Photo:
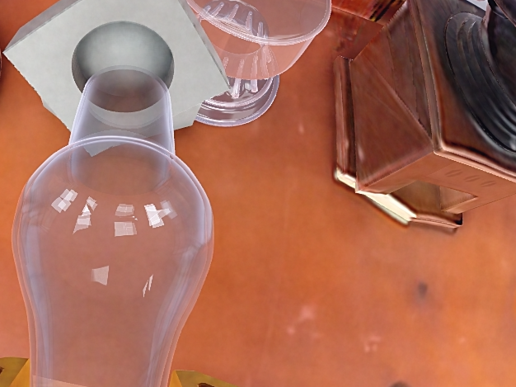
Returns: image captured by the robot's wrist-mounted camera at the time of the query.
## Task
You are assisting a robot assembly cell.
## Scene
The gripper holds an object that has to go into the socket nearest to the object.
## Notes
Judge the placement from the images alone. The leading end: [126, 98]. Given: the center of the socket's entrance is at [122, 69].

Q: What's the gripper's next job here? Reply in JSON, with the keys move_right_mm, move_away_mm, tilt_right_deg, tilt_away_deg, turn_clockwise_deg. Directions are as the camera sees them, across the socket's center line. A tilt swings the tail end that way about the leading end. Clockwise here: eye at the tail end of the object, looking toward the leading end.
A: {"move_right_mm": -2.0, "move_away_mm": -6.7, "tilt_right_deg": 0, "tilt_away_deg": -14, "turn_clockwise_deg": 0}
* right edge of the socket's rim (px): [174, 74]
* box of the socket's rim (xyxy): [71, 20, 174, 112]
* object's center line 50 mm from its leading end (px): [113, 239]
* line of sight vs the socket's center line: 25°
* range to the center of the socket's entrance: 14.0 cm
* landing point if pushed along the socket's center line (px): [127, 87]
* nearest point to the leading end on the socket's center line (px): [121, 79]
